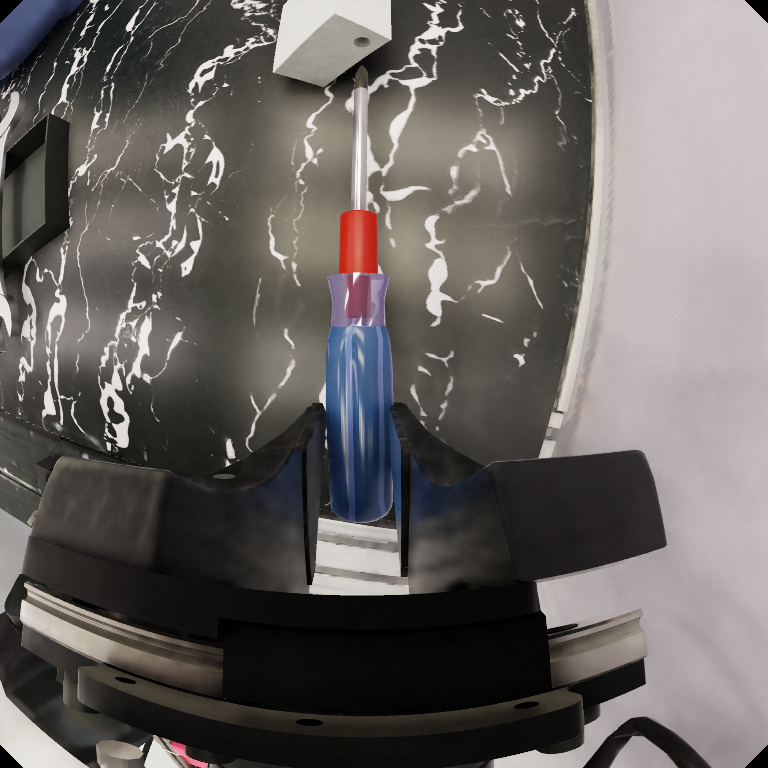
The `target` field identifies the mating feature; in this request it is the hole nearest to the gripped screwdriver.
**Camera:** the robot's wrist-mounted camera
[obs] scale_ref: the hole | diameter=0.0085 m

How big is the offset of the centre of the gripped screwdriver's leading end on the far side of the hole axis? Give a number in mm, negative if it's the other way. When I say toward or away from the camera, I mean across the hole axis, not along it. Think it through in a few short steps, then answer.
Leading end at (361, 66), hole at (362, 42)
Gap along the axis ≈ 18.7 mm
Pushed straight in, it lands at (362, 39)
Its miss has a component of 3.2 px toward the camera
Scale that way ≈ 1.22 px/mm
Offset = 3.2 / 1.22 = 2.6 mm
Answer: -2.6
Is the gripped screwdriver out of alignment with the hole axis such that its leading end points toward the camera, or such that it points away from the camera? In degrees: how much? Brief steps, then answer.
If it were straight, the gripped screwdriver would be seen about 52° from end-on
It's seen about 49° from end-on
Its tail end leans 52 - 49 = 3° toward the camera, so its leading end points away from the camera
Answer: Away, 3 deg
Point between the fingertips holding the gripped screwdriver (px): (359, 399)
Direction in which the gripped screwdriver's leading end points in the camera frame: [0.00, -0.99, -0.16]
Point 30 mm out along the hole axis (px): (361, 87)
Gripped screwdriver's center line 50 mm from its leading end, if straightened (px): (360, 156)
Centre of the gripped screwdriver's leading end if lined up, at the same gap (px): (361, 69)
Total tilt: 3 deg
